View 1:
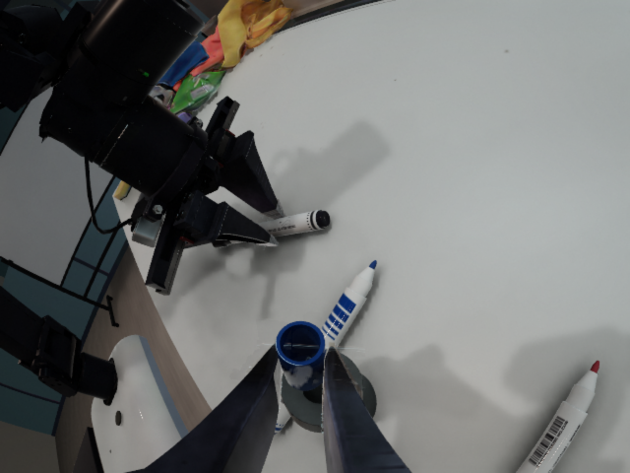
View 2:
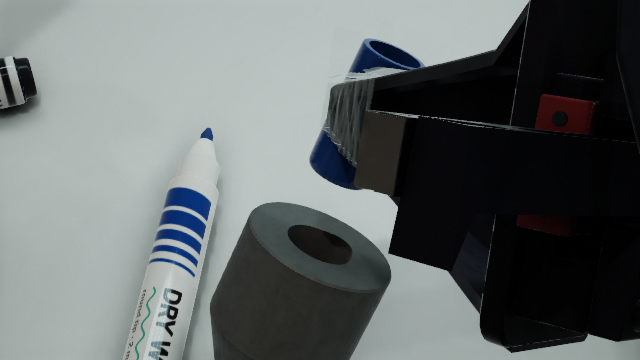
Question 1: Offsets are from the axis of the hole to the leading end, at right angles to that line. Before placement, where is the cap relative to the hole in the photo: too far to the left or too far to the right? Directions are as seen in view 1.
It's too far to the left.
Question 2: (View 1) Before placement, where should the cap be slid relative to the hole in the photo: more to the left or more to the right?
It should be slid more to the right.
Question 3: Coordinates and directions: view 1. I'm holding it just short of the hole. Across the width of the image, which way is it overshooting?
To the left.
